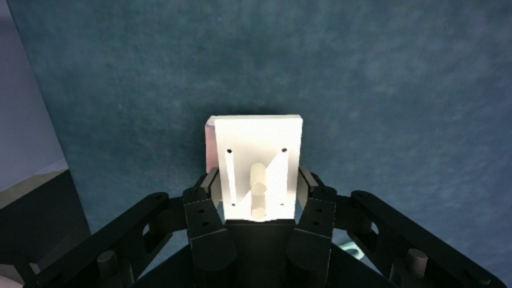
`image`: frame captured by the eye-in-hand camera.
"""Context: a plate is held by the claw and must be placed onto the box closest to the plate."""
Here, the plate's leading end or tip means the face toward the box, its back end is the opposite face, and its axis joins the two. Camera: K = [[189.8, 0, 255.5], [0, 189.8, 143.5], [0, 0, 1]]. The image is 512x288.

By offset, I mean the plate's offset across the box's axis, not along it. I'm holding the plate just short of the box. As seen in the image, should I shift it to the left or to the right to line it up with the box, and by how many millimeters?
To the left, 17.4 mm
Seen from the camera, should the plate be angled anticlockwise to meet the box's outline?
No
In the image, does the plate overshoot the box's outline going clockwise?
No.
